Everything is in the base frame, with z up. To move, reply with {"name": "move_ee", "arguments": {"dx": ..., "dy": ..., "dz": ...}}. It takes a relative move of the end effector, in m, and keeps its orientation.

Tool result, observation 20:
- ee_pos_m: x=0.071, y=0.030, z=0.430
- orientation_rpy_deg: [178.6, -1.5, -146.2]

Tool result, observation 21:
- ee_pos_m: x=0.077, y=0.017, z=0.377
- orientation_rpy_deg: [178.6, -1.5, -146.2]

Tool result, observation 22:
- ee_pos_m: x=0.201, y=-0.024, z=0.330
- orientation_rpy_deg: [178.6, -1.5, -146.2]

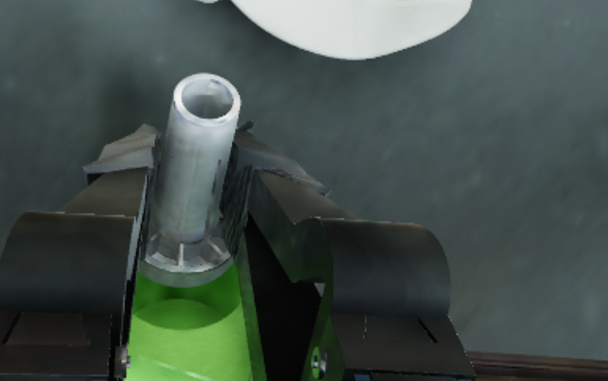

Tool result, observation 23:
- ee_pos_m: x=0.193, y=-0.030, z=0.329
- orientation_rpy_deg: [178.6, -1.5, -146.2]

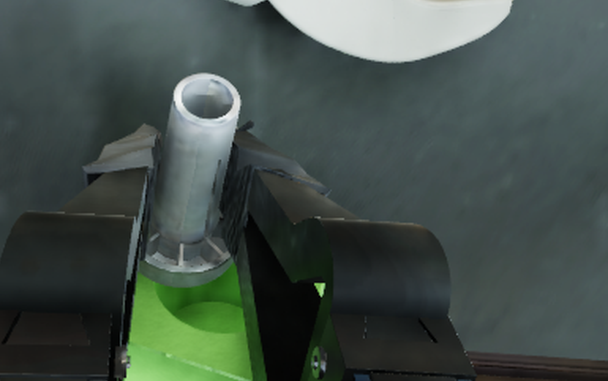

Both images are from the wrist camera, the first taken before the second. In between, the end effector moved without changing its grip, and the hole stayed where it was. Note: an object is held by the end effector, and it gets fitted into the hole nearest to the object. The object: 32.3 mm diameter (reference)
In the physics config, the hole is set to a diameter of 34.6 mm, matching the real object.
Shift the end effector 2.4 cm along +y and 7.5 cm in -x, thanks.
{"name": "move_ee", "arguments": {"dx": -0.075, "dy": 0.024, "dz": 0.000}}
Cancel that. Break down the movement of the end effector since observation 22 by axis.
x=-0.008, y=-0.006, z=-0.001
